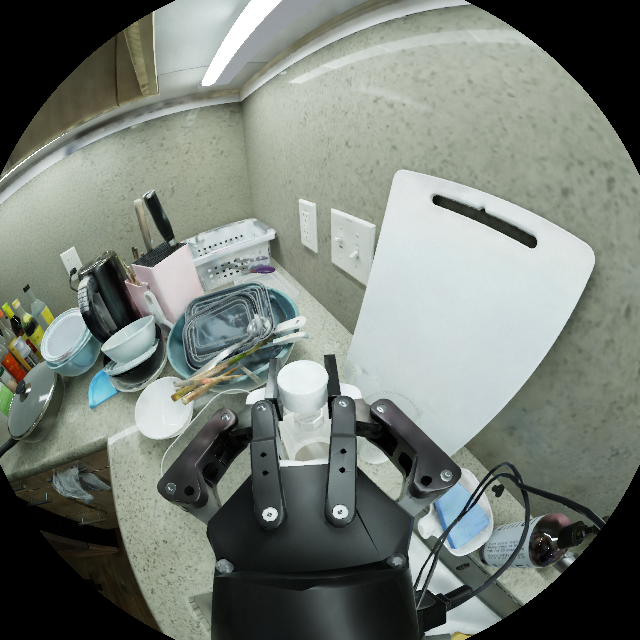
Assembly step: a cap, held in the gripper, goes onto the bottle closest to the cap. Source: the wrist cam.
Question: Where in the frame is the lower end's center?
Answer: (304, 395)
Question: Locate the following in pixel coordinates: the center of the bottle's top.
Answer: (307, 410)
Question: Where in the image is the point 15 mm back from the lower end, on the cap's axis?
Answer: (302, 378)
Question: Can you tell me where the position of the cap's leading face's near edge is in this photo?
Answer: (307, 413)
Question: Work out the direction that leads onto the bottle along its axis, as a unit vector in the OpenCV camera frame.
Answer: [0.03, 0.74, 0.67]
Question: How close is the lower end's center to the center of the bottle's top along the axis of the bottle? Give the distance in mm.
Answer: 43 mm
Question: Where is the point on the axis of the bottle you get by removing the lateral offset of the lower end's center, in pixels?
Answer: (303, 381)
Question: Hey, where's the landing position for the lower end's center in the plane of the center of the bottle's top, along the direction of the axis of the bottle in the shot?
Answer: (308, 422)
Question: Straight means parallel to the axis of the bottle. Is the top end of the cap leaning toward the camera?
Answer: No
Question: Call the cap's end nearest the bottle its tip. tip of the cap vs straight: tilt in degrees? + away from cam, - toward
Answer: -12°
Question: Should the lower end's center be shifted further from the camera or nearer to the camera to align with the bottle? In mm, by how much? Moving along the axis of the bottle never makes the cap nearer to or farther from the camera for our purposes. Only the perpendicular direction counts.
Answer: Further, 11 mm
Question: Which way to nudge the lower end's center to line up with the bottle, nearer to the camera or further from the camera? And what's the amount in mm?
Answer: Further, 11 mm
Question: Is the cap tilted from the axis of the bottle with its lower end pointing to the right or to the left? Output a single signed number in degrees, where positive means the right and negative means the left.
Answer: -2
